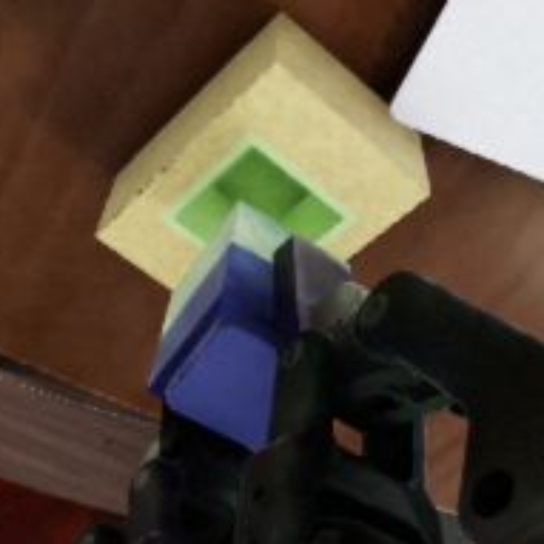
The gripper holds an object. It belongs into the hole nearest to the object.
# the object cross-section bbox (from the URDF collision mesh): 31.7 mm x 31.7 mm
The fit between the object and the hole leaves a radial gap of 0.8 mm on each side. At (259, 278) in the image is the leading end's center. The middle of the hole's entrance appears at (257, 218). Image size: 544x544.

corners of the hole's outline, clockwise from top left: (171, 218), (252, 144), (345, 218), (262, 283)
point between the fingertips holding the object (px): (264, 313)
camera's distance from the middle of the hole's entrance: 21.8 cm
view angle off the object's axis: 33°
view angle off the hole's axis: 37°
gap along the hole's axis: 24.0 mm
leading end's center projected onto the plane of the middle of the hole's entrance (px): (265, 219)
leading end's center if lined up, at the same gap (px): (250, 277)
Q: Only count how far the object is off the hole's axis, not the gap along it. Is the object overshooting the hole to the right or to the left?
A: right
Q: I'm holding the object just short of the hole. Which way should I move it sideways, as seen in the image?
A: Left.
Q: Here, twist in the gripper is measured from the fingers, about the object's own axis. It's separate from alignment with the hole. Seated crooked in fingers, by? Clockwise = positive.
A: -9°
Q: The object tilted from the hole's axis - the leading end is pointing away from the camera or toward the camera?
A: away
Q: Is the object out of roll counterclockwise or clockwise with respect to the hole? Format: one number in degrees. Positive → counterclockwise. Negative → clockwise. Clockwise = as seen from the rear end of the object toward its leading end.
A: 10
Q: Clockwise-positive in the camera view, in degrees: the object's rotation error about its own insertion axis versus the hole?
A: -10°
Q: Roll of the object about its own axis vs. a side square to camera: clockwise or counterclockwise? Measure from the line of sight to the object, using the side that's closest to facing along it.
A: clockwise
